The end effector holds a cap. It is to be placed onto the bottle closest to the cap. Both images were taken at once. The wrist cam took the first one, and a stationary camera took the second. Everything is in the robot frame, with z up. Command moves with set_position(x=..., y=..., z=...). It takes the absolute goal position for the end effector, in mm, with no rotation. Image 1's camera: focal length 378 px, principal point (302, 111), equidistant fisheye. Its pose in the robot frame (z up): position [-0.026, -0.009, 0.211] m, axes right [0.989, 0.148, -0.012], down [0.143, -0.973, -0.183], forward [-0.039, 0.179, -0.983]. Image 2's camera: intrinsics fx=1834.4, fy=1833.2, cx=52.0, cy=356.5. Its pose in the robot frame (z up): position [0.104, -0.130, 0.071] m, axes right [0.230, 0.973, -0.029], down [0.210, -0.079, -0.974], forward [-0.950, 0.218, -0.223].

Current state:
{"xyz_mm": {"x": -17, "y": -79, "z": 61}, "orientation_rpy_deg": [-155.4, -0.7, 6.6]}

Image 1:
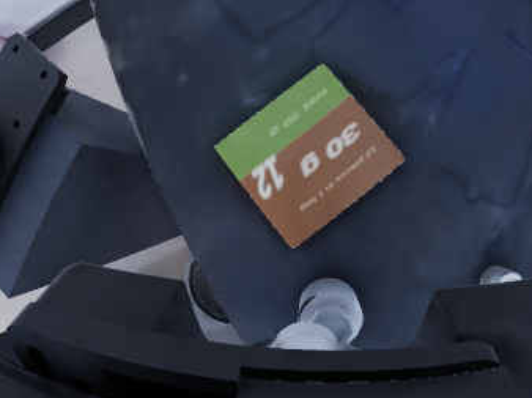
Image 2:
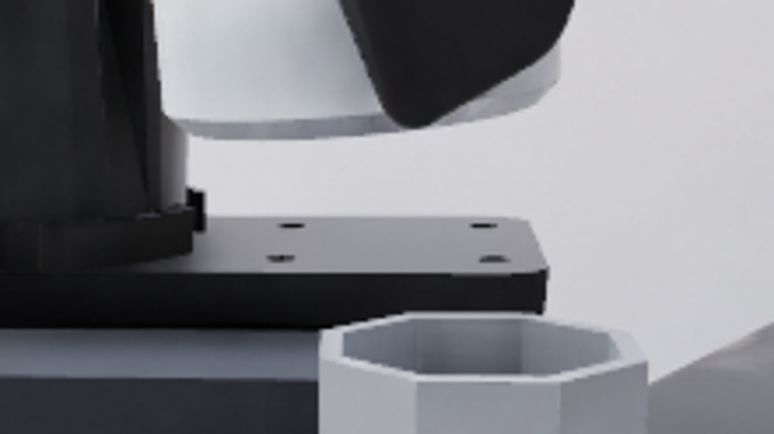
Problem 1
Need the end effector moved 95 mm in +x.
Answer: set_position(x=78, y=-79, z=61)
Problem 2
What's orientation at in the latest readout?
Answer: [-155.4, -0.7, 6.6]
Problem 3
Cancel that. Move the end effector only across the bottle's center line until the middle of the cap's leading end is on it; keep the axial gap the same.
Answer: set_position(x=-6, y=-75, z=61)
